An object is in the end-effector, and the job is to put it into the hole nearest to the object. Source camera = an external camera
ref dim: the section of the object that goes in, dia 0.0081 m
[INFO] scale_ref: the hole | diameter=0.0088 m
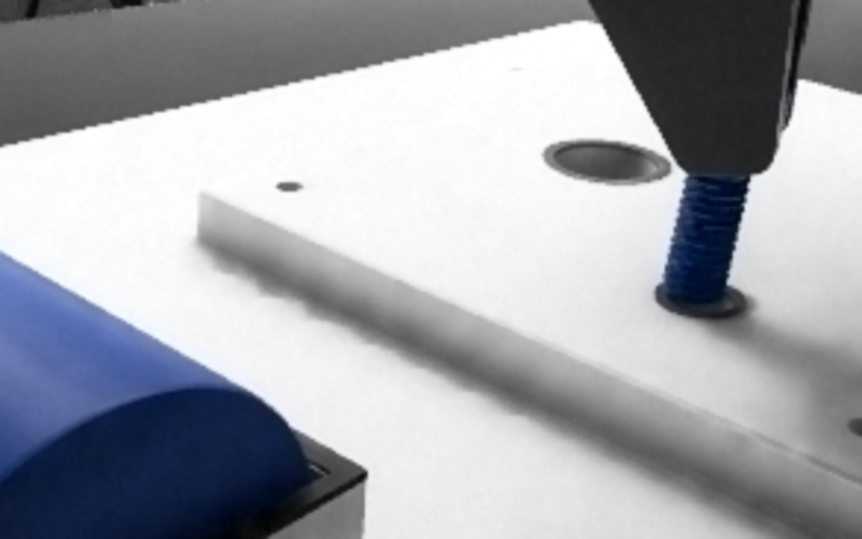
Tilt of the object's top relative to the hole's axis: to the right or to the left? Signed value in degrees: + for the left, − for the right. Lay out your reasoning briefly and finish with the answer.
Bottom at (692, 291)
10 mm back along its center line: (708, 219)
If it were straight, that would be at (701, 218)
The difference has a component of 6.9 px to the right
At about 8.07 px/mm, that's 6.9 / 8.07 = 0.9 mm
Its top leans asin(0.9 / 10) = 5° that way, so its bottom points to the left
Answer: -5
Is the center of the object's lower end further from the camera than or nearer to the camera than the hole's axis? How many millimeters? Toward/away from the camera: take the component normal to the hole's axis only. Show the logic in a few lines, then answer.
Bottom at (692, 291), hole at (699, 297)
Gap along the axis ≈ 0.9 mm
Pushed straight in, it lands at (691, 298)
Its miss has a component of 2.4 px nearer to the camera
Scale that way ≈ 3.45 px/mm
Offset = 2.4 / 3.45 = 0.7 mm
Answer: nearer, 0.7 mm
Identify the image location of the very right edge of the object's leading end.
(724, 299)
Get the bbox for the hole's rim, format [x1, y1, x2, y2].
[665, 282, 734, 313]
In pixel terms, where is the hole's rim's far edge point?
(701, 282)
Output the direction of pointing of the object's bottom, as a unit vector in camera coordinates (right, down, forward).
[-0.20, 0.95, 0.25]
